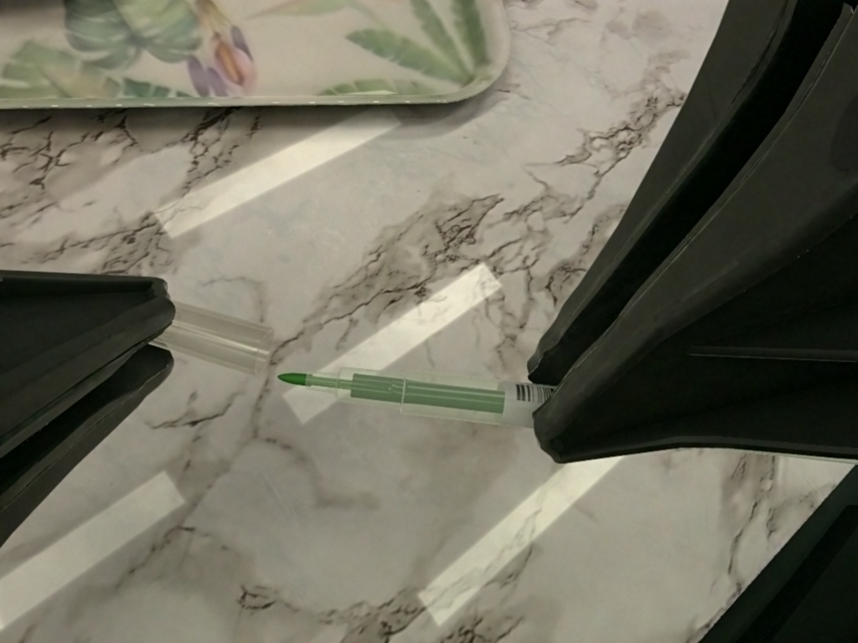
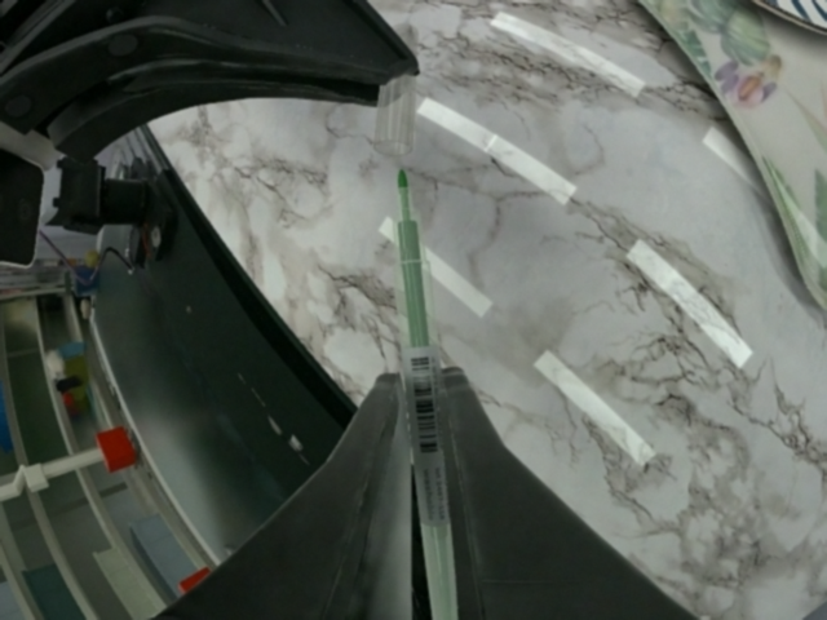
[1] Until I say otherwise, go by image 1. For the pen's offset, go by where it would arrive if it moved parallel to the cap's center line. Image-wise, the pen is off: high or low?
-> Low

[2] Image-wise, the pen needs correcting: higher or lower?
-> Higher

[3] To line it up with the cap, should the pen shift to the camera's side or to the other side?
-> the camera's side

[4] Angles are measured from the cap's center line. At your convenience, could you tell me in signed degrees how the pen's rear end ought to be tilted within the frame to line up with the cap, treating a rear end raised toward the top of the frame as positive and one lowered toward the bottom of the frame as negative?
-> -10°

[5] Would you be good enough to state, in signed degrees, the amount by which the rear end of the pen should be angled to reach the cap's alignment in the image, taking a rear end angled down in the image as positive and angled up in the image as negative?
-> +10°

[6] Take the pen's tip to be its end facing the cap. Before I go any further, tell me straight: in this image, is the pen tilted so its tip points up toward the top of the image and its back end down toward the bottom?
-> No

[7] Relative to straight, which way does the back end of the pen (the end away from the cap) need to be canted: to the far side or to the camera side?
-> Camera side

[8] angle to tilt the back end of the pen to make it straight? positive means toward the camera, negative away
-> +2°
